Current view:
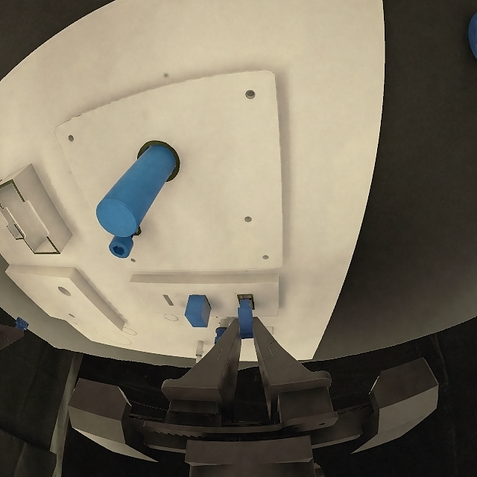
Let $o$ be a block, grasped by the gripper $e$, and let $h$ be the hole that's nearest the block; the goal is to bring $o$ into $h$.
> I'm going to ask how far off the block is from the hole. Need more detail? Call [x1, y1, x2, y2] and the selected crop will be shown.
[200, 250, 300, 350]
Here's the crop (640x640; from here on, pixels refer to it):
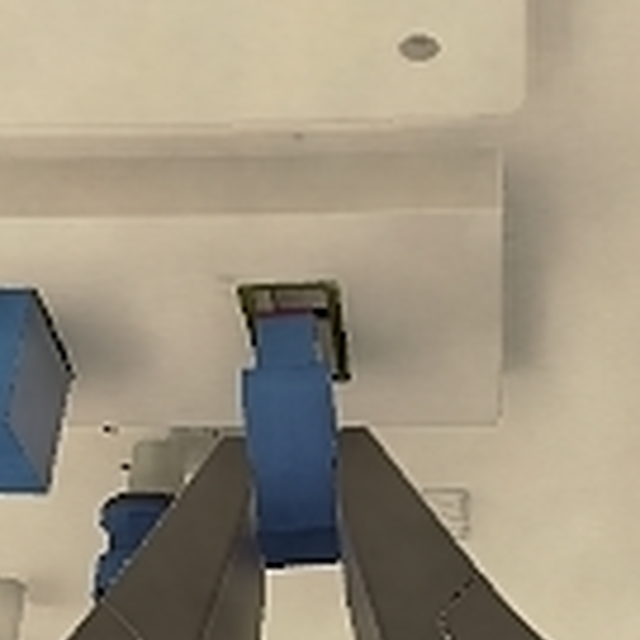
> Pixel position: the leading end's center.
(292,352)
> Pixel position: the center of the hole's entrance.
(297,336)
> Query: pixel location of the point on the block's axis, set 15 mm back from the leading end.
(297,459)
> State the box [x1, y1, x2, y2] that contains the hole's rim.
[251, 289, 339, 377]
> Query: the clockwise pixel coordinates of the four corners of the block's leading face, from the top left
(255,310), (313,305), (326,390), (273,394)
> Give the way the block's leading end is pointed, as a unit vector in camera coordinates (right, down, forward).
[-0.02, -0.65, 0.76]
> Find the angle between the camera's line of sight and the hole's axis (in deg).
59
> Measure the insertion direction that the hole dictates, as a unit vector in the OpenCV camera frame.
[0.07, -0.69, 0.72]
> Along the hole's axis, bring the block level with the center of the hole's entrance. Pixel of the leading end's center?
(293,335)
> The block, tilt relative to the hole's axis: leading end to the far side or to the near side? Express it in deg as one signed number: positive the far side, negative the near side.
3
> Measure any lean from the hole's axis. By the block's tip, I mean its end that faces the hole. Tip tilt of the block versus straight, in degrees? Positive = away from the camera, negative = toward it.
+3°
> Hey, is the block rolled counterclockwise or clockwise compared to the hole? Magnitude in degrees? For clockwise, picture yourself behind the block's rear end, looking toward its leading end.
0 degrees
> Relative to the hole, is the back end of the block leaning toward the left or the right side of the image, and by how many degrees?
Toward the right side, 5 degrees
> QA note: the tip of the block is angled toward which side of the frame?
Left
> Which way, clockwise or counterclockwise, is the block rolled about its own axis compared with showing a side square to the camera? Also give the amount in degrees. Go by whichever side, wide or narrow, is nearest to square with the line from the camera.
4 degrees counterclockwise
